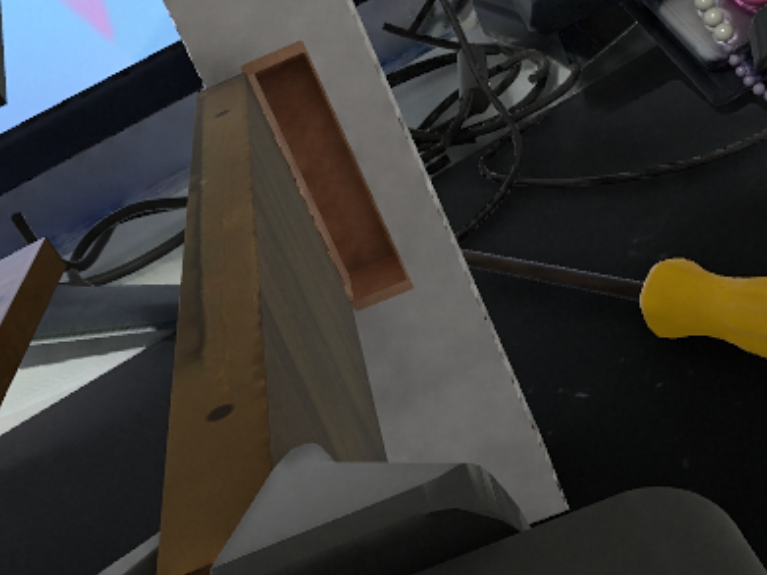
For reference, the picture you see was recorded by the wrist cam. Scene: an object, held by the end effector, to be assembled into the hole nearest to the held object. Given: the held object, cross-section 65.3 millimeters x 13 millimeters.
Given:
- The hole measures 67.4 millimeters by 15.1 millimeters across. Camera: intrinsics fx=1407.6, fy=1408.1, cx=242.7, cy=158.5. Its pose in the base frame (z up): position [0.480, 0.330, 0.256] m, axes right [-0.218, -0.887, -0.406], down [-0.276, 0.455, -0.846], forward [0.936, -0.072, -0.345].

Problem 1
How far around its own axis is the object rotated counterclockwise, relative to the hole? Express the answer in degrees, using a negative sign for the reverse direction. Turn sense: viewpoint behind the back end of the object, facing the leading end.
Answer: 0

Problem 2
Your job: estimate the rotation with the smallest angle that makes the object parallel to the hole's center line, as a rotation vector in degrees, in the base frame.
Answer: [-1, -5, -2]

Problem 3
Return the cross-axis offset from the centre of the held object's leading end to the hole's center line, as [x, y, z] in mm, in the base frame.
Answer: [-2.9, -12.9, -4.6]

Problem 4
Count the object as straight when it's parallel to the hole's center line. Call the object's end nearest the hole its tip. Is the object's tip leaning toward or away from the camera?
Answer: It's leaning away from the camera.

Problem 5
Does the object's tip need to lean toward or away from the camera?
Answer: It needs to lean toward the camera.

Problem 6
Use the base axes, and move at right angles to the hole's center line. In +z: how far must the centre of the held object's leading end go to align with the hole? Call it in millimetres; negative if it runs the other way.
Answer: -5

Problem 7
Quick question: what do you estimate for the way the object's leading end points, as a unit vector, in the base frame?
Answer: [0.98, -0.18, -0.09]
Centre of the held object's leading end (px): (275, 201)
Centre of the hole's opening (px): (329, 181)
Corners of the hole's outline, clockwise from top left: (247, 76), (304, 51), (407, 279), (353, 301)
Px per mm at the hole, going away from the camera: 3.7
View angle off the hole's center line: 23 deg
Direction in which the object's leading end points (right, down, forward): [-0.01, -0.28, 0.96]
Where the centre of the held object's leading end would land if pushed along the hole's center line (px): (274, 185)
